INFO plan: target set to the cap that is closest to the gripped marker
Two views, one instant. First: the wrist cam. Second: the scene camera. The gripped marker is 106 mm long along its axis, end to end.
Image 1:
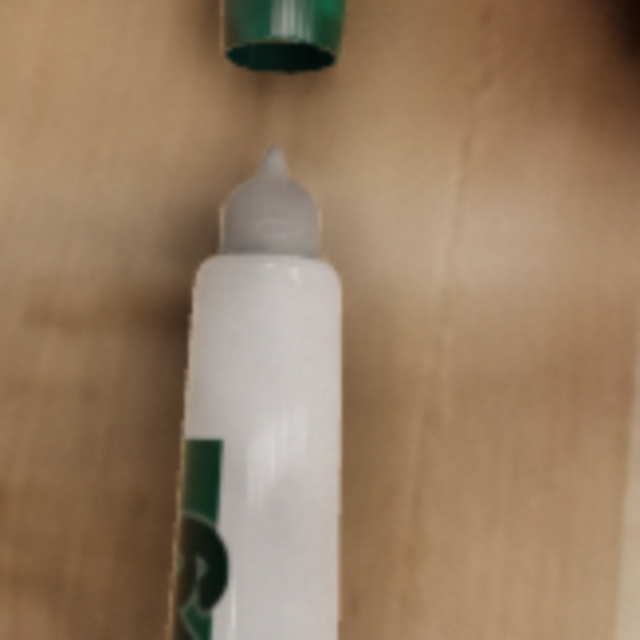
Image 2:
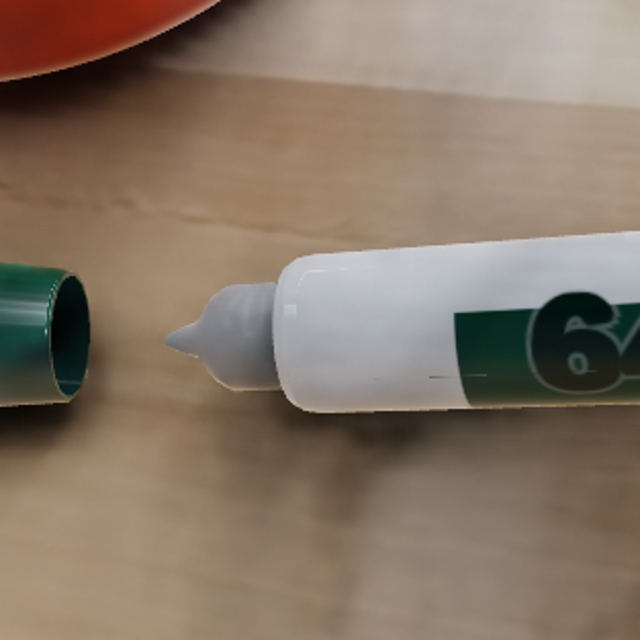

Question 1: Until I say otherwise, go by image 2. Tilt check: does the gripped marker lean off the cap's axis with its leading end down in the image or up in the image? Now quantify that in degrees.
4 degrees down
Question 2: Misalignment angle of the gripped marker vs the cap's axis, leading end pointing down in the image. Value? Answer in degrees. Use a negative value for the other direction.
+4
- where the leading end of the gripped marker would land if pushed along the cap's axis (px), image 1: [277, 57]
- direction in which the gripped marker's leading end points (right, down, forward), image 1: [0.05, -0.93, 0.36]
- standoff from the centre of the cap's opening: 12 mm
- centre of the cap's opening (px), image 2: [70, 335]
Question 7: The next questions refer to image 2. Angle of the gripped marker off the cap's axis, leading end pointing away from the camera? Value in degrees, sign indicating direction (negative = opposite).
+5
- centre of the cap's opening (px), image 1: [281, 57]
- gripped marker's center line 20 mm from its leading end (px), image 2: [338, 332]
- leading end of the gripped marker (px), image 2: [166, 341]
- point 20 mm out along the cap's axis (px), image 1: [274, 214]
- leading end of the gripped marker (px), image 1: [273, 146]
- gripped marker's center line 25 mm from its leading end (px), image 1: [264, 353]
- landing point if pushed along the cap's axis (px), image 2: [69, 338]
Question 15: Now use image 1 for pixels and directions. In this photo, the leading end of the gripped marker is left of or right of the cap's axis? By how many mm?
0 mm
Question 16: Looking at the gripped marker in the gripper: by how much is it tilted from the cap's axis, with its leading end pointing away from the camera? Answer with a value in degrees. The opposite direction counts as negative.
+7
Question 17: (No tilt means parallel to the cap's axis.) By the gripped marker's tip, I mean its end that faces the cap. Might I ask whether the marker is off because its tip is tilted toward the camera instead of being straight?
No
